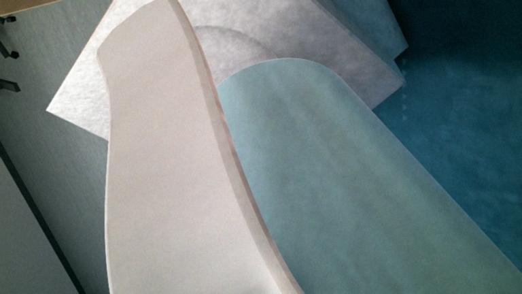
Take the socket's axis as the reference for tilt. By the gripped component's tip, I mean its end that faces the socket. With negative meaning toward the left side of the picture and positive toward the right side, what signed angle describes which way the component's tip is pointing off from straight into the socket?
-10°

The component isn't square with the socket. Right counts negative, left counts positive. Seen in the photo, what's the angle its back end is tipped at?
-10°

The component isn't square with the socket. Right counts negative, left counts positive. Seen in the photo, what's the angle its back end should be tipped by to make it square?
10°

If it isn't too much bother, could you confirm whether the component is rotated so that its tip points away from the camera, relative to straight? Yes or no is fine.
Yes

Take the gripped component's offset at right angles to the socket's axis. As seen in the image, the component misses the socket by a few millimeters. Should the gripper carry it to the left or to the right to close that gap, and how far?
To the left, 26.0 mm

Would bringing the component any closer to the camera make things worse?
Yes

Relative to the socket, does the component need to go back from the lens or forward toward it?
Back from the lens, 5.1 mm.
